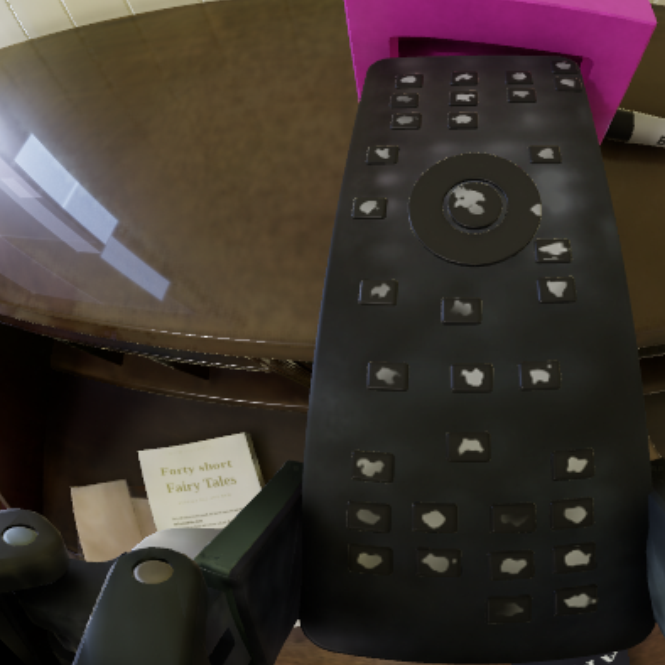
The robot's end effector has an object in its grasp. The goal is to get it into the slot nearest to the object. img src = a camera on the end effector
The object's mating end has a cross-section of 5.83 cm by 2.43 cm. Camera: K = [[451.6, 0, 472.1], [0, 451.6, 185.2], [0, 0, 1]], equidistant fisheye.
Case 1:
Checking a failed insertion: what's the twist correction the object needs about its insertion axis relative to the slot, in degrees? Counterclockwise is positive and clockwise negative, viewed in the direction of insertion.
-5.3°
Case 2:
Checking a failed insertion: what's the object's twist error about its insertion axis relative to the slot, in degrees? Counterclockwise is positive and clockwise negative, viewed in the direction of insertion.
5.3°
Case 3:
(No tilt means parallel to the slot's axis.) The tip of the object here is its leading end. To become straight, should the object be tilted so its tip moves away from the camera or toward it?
It should be tilted so its tip moves toward the camera.
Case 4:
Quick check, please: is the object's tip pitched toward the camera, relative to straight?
No
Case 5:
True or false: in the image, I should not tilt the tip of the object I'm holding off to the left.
True
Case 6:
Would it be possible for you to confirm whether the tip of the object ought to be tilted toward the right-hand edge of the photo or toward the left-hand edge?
It ought to be tilted toward the right-hand edge.
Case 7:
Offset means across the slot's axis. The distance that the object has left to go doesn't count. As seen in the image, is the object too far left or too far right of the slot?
Too far left
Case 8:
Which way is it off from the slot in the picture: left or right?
Left
